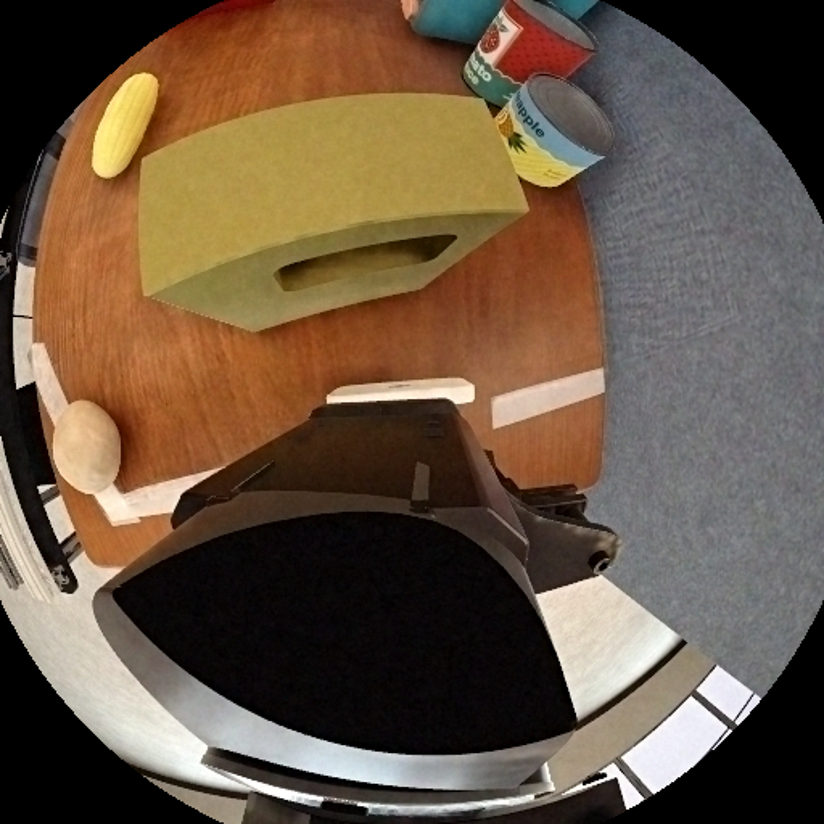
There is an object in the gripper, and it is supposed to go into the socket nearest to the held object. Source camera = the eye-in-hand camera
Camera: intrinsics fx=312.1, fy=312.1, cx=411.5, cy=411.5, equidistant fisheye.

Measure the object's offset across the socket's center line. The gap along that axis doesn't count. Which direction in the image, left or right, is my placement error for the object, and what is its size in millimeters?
Right, 1 mm
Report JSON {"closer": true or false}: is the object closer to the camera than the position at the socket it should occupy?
{"closer": false}
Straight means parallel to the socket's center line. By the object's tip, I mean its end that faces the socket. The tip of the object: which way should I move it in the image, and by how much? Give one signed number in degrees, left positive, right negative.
10°
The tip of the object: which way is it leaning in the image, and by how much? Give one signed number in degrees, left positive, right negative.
-10°
